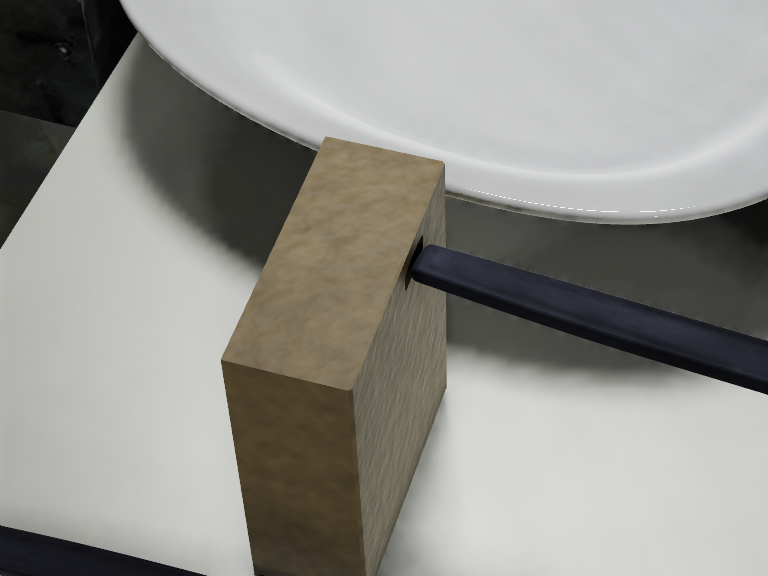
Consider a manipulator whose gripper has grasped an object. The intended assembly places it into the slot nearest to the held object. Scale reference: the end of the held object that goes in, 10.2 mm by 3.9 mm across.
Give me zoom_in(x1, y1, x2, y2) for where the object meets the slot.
zoom_in(270, 90, 540, 360)
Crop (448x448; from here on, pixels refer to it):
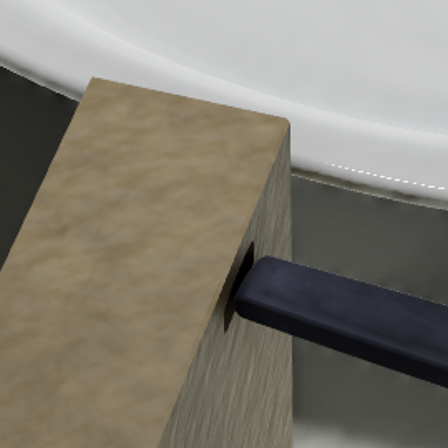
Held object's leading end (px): [243, 281]
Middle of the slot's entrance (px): [239, 285]
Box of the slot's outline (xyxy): [223, 240, 254, 333]
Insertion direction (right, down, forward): [-0.95, -0.22, 0.22]
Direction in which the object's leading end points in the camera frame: [-0.93, -0.29, 0.24]
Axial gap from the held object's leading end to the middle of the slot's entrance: 0.6 mm
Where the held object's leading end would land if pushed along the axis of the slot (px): [239, 280]
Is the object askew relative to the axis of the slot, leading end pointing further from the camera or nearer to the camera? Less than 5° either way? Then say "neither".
neither
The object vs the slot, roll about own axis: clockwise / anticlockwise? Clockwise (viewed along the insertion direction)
Clockwise
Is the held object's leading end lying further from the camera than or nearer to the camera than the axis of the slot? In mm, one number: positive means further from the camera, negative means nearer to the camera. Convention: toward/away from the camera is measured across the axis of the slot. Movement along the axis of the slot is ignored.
-0.4
